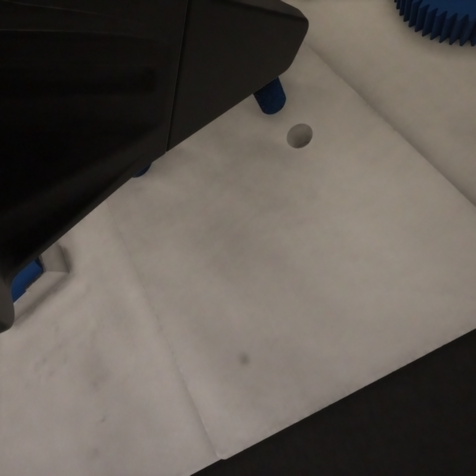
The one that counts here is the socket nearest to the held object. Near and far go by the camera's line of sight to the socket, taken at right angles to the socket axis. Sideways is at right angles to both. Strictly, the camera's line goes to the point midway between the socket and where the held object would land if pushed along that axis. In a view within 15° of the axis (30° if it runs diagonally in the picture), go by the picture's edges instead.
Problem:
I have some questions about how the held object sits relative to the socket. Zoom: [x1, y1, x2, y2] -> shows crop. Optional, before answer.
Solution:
[250, 70, 360, 180]
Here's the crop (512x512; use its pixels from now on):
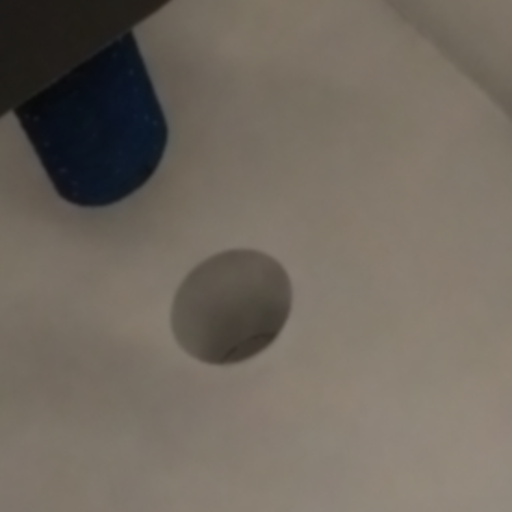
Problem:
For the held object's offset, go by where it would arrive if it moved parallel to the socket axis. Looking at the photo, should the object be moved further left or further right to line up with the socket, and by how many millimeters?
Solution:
Further right, 3 mm
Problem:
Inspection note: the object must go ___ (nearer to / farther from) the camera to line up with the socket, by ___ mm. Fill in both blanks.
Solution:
Nearer to, 5 mm
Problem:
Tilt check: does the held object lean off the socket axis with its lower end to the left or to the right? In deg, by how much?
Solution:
left, 2 degrees
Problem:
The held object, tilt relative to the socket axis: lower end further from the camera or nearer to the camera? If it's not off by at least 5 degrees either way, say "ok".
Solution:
ok
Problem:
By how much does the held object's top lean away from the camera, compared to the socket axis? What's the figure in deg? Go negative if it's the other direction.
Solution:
2
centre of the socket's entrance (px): (229, 305)
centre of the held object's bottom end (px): (107, 150)
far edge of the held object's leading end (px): (86, 105)
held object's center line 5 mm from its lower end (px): (85, 101)
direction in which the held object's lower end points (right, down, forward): [0.39, 0.19, 0.90]
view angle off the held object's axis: 40 degrees
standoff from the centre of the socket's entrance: 16 mm
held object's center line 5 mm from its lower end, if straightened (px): (84, 104)
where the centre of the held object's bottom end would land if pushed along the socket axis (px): (171, 274)
